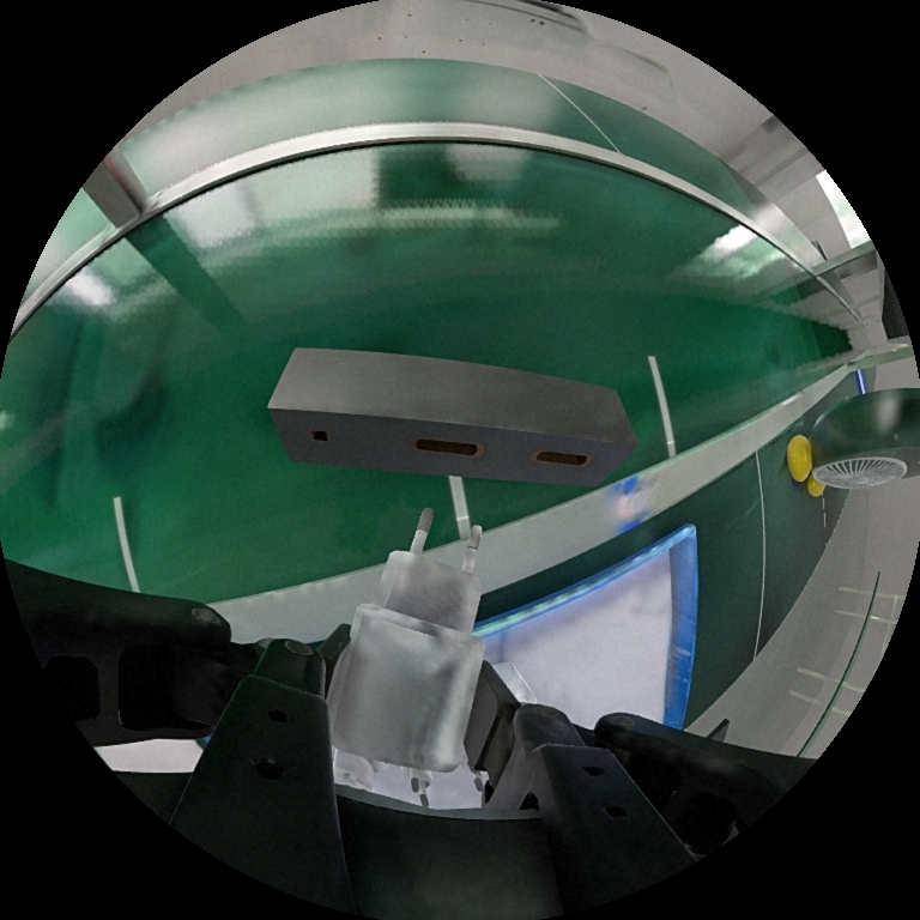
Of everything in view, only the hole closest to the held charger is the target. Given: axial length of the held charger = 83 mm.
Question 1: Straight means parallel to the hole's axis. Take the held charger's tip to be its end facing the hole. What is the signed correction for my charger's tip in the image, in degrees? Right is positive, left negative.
-15°
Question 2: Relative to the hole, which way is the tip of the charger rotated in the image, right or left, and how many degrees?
Right, 15 degrees
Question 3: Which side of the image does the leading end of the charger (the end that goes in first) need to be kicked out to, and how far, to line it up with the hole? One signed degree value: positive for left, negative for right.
15°
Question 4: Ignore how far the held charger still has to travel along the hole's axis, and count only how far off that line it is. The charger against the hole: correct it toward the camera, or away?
away
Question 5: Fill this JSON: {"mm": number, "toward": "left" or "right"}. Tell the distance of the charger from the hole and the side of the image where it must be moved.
{"mm": 3, "toward": "left"}
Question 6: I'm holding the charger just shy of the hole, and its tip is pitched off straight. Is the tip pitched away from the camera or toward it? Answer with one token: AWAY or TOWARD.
AWAY
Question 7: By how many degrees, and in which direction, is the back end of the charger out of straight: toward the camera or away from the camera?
2°, toward the camera
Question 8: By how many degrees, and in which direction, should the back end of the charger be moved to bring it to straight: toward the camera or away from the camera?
2°, away from the camera
